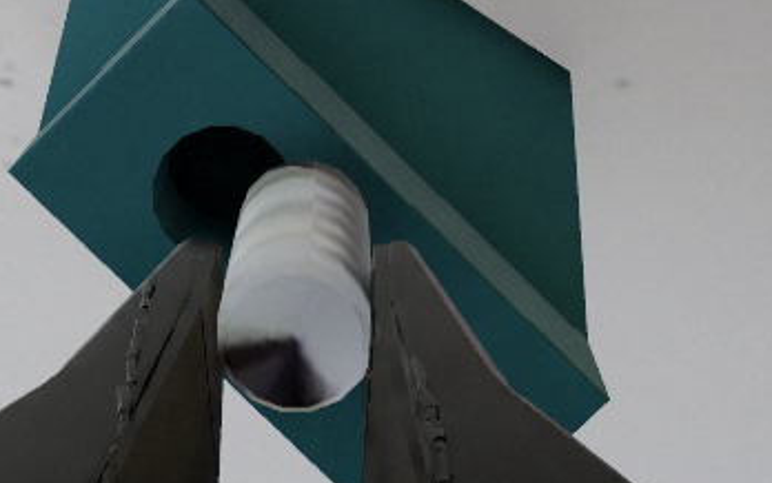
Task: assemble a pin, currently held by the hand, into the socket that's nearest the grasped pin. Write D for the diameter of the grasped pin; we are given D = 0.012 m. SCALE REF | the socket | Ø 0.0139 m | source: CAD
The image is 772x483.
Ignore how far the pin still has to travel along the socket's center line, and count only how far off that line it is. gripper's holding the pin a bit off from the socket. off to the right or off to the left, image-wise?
to the right
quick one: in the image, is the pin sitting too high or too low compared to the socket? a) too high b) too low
b
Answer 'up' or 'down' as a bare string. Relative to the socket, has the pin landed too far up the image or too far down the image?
down
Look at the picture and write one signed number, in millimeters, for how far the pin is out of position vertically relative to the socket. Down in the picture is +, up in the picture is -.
+0.7 mm
